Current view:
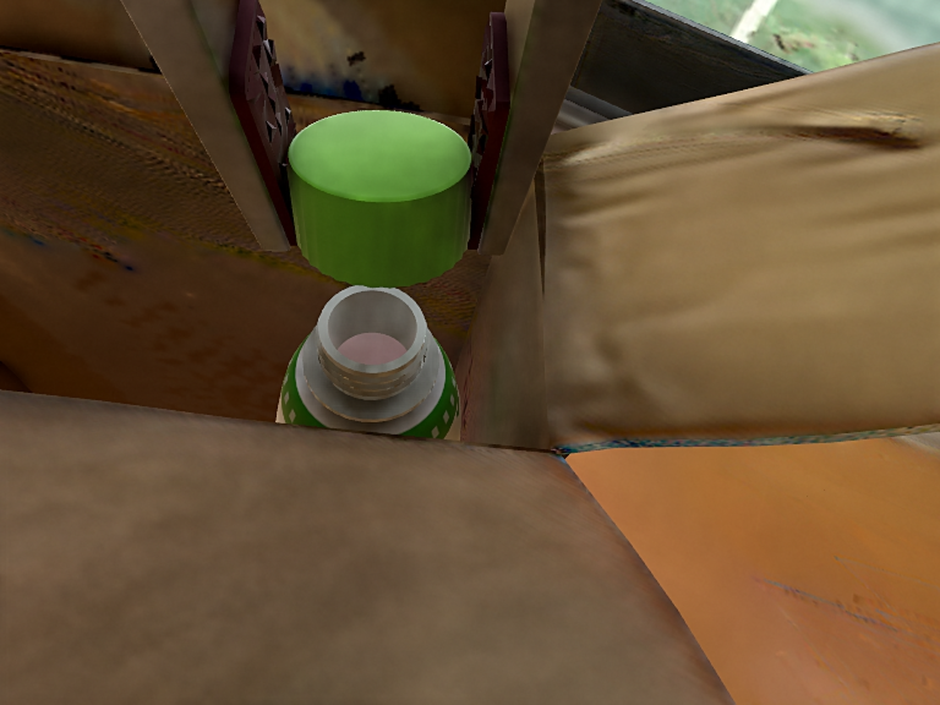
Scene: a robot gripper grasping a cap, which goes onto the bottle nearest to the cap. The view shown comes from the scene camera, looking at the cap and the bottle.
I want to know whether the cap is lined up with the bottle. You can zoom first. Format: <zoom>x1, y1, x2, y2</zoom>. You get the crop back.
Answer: <zoom>250, 0, 650, 400</zoom>
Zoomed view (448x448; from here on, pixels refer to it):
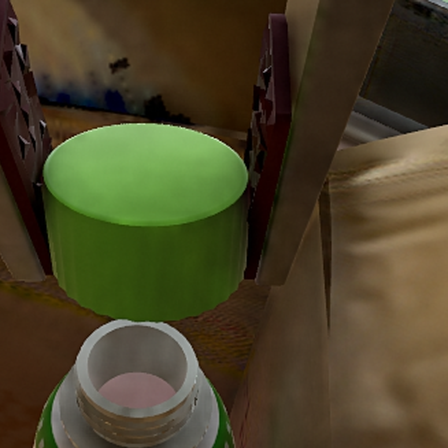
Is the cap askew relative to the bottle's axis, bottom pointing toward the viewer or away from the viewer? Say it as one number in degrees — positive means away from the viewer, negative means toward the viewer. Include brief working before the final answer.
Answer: If it were straight, the cap would be seen about 42° from end-on
It's seen about 54° from end-on
Its top leans 54 - 42 = 12° away from the viewer, so its bottom points toward the viewer
Answer: -12
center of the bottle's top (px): (138, 365)
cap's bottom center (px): (150, 259)
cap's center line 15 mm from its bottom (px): (147, 175)
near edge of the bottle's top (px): (136, 418)
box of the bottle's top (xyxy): [76, 317, 196, 417]
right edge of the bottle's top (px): (198, 367)
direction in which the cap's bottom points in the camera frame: [-0.08, 0.67, 0.74]
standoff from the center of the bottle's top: 32.5 mm
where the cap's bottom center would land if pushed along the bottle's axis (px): (146, 365)
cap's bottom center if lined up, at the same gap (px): (139, 258)
